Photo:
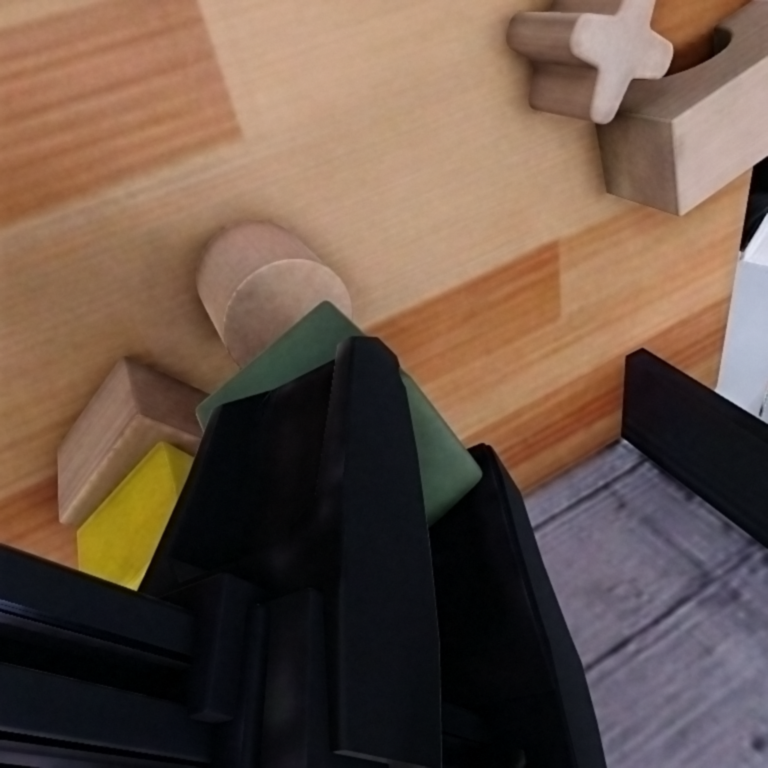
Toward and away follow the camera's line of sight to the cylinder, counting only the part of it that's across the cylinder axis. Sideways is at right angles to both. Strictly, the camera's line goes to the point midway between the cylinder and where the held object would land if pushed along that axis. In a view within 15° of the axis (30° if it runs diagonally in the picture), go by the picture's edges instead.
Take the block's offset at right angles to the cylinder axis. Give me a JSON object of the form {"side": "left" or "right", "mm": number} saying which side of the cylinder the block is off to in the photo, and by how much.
{"side": "left", "mm": 6}
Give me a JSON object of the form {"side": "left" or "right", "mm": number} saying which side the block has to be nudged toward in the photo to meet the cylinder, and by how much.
{"side": "right", "mm": 6}
